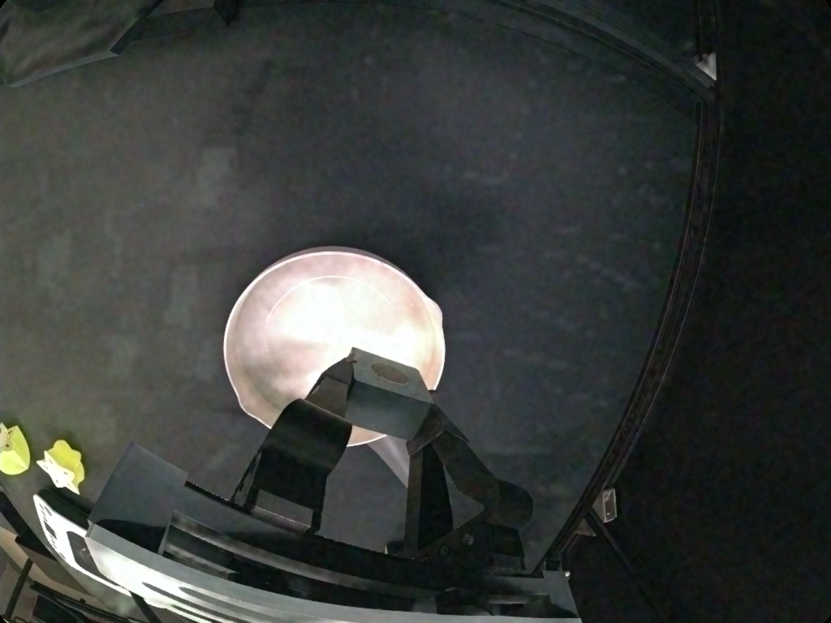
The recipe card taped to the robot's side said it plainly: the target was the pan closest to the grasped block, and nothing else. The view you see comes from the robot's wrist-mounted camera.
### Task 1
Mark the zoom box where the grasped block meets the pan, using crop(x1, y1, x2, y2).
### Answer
crop(140, 113, 650, 623)
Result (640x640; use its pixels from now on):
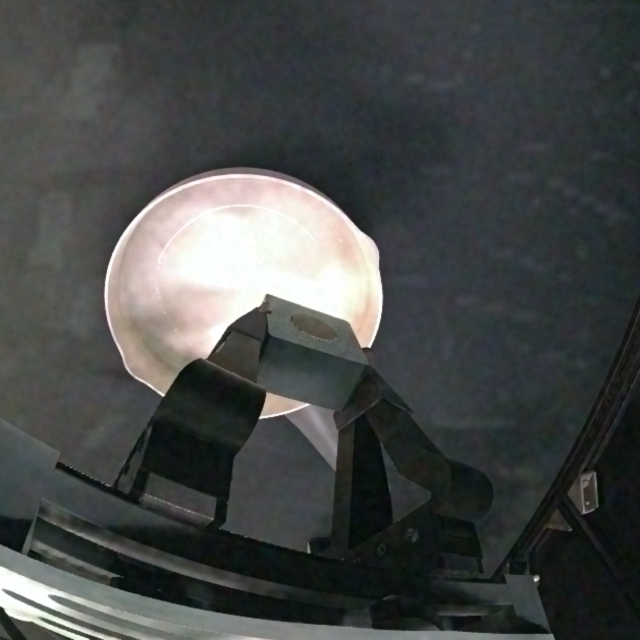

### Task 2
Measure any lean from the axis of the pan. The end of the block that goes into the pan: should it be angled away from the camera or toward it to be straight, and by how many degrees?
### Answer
Toward the camera, 6°

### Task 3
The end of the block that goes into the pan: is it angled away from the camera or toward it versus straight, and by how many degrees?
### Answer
Away from the camera, 6°

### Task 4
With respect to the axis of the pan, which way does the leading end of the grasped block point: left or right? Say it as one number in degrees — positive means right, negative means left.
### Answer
0

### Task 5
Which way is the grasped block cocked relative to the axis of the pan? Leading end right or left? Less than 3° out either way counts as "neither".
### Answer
neither

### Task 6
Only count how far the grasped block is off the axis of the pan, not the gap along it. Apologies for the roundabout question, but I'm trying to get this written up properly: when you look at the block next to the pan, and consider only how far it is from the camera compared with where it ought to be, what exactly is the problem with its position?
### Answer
It's too far from the camera

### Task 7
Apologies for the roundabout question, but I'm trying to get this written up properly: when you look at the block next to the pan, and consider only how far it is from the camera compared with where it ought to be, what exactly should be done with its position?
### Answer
Move it closer to the camera

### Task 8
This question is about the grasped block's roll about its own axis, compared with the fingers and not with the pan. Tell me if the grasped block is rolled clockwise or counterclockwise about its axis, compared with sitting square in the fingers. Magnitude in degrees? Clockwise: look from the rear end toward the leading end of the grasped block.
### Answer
9° counterclockwise

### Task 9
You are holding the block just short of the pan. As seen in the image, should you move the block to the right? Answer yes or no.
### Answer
No
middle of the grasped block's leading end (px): (298, 329)
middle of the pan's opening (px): (241, 312)
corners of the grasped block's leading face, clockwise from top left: (265, 292), (348, 321), (328, 362), (247, 337)
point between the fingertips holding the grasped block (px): (302, 340)
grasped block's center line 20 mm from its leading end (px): (303, 353)
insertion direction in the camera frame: [-0.20, -0.37, 0.91]
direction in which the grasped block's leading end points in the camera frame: [-0.19, -0.27, 0.94]
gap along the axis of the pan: 4.2 mm
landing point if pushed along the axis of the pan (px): (297, 324)
